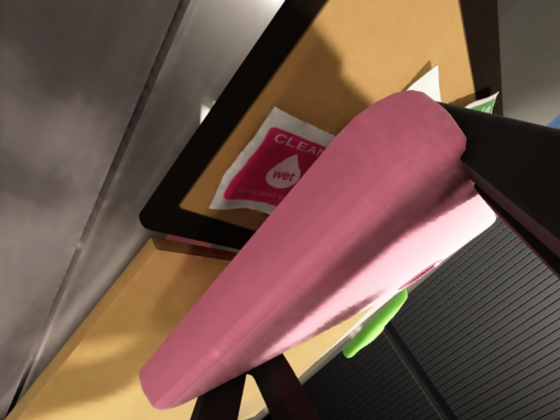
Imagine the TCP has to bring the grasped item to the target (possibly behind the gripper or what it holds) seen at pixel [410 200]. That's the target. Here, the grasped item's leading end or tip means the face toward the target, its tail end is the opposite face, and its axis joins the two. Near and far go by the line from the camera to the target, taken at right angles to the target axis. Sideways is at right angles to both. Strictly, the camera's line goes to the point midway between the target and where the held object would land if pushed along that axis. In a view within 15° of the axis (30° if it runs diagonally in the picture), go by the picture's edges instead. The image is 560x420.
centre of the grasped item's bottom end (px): (386, 255)
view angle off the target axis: 63.3°
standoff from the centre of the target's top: 19.8 mm
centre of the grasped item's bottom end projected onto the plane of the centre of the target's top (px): (360, 221)
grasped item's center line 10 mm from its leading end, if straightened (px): (401, 273)
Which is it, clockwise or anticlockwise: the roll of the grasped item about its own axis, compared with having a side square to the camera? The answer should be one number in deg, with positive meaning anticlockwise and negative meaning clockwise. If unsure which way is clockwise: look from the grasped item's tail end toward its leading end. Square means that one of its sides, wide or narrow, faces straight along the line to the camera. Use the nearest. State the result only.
19.1
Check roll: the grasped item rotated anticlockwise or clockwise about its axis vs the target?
anticlockwise
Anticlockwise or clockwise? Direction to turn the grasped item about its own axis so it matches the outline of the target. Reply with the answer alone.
clockwise
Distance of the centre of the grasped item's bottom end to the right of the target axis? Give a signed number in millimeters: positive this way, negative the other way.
-22.9
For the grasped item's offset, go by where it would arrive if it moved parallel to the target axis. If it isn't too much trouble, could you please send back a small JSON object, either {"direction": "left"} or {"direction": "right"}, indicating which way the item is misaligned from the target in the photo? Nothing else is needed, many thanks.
{"direction": "left"}
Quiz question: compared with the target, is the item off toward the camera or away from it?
Toward it
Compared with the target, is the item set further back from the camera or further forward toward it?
Further forward
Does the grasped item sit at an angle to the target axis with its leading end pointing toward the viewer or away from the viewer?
toward
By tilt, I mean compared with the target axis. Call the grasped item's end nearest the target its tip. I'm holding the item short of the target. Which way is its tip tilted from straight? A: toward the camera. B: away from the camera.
A
